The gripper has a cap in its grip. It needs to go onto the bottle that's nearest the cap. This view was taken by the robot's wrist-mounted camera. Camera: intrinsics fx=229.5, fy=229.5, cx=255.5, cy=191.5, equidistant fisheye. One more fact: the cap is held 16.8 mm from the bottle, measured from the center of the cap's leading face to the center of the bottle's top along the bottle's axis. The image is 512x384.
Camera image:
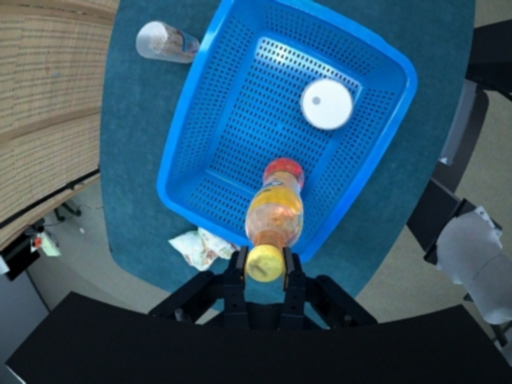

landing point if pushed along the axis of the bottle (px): (267, 248)
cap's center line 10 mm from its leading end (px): (265, 266)
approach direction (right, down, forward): [0.17, -0.40, 0.90]
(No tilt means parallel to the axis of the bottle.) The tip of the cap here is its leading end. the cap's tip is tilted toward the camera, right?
no
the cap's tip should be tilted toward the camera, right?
yes
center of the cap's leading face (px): (265, 259)
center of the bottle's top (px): (267, 251)
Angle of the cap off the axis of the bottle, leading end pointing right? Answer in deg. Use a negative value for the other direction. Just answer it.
-6
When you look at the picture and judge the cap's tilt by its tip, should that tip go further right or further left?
The tip should go further right.
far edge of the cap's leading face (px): (262, 273)
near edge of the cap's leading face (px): (267, 244)
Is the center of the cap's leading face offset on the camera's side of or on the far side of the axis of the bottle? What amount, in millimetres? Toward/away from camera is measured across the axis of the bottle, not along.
4.5 mm to the camera's side
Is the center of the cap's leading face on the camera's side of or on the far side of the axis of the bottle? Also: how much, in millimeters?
4.5 mm to the camera's side
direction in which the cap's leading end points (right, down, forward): [0.04, -0.28, 0.96]
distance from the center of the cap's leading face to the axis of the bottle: 4.5 mm
